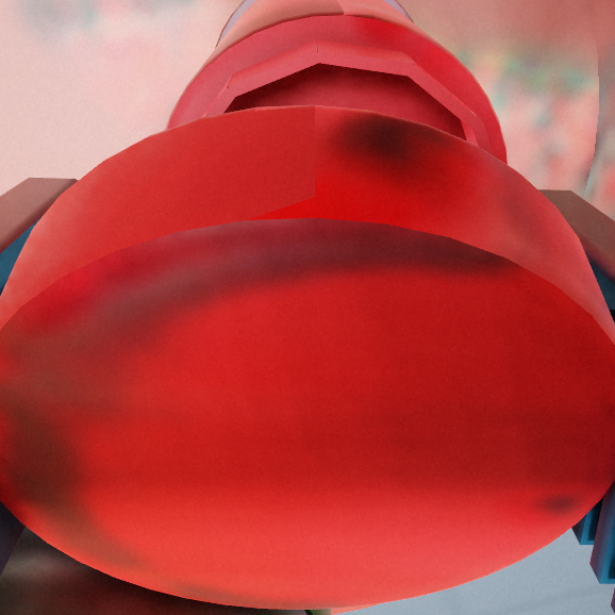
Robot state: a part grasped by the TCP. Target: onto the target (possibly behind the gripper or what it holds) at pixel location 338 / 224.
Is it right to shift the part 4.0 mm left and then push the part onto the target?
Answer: Not yet. That move goes the wrong way. Tilt the part's rear end 15.4° towards the camera, pivoting on its leading end. Shift the part 4.0 mm right. Then push it straight on.
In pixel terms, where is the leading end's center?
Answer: (307, 348)
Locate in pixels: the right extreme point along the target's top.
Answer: (506, 212)
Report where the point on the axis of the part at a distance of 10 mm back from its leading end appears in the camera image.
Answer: (306, 451)
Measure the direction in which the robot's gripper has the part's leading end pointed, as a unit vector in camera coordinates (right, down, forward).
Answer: [-0.02, -0.63, 0.78]
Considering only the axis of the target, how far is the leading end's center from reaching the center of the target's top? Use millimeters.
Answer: 27.0 mm
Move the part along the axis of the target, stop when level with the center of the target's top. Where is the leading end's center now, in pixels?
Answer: (305, 226)
